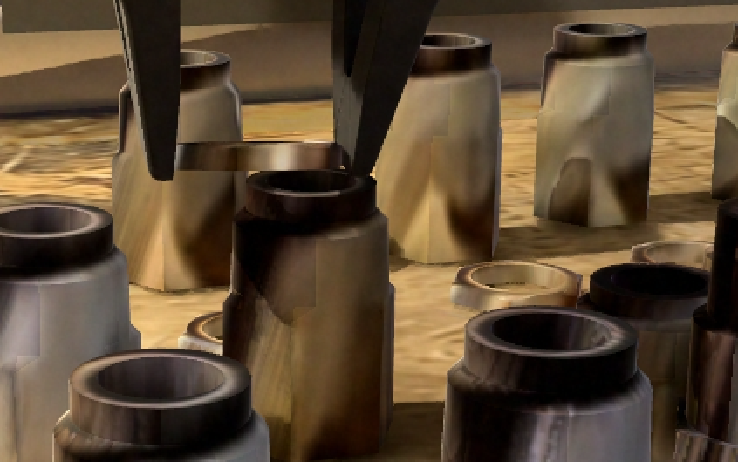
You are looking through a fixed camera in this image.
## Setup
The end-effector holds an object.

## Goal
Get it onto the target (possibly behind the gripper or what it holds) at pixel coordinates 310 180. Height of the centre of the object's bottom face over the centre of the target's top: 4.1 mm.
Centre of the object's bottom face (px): (257, 167)
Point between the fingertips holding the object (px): (255, 166)
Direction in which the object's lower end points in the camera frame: [0.01, 1.00, 0.08]
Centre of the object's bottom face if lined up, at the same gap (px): (311, 156)
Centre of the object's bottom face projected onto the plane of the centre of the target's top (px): (257, 193)

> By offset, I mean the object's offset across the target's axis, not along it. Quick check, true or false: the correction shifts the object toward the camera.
False

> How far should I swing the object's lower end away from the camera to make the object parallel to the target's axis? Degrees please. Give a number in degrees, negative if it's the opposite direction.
12

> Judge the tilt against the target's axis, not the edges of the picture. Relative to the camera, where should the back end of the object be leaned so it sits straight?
Toward the camera

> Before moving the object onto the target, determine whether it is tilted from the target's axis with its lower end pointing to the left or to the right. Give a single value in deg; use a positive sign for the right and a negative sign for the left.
1

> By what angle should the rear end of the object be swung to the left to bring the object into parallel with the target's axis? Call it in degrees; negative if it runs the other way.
-1
